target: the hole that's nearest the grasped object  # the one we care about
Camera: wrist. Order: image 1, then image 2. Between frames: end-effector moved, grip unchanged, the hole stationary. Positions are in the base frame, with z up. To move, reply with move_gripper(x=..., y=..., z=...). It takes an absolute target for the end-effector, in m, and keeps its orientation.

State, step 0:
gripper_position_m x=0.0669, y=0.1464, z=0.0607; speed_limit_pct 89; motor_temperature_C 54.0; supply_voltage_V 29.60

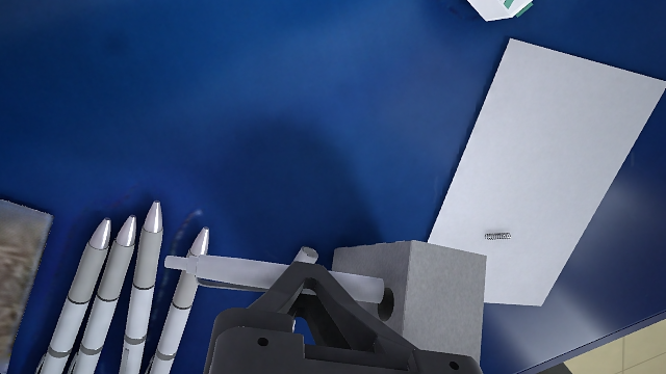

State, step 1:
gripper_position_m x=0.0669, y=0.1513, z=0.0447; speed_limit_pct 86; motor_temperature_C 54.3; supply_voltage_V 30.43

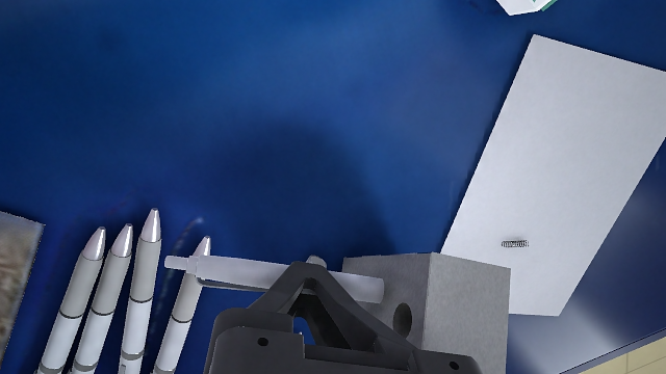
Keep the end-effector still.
move_gripper(x=0.0669, y=0.1513, z=0.0447)
